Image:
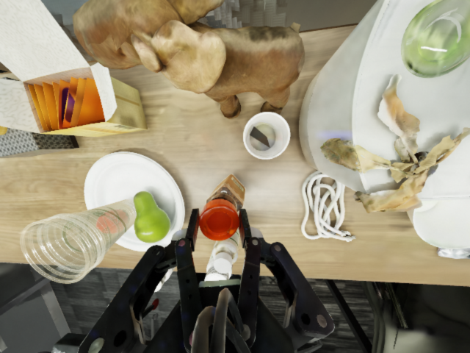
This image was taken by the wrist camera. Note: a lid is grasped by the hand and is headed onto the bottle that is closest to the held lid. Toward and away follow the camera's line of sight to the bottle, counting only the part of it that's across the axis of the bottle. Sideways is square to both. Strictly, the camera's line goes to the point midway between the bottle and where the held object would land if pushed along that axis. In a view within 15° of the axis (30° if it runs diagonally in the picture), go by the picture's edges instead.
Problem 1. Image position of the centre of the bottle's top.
(221, 211)
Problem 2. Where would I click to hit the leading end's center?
(219, 216)
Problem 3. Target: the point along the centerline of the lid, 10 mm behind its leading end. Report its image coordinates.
(219, 220)
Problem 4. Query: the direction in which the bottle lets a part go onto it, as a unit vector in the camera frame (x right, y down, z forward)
[0.10, -0.23, 0.97]
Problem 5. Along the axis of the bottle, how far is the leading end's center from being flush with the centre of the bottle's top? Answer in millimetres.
Can't tell exactly at this size: about 0 to 18 mm. A closer look would settle it.
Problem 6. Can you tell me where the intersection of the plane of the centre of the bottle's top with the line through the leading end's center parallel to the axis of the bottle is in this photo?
(221, 211)
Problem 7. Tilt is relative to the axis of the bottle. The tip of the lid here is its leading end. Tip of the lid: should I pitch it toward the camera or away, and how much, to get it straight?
Toward, 6°
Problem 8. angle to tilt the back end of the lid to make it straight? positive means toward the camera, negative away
-6°
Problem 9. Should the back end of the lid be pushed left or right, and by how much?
Left, 12°
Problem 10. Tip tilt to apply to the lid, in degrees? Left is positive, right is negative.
-12°
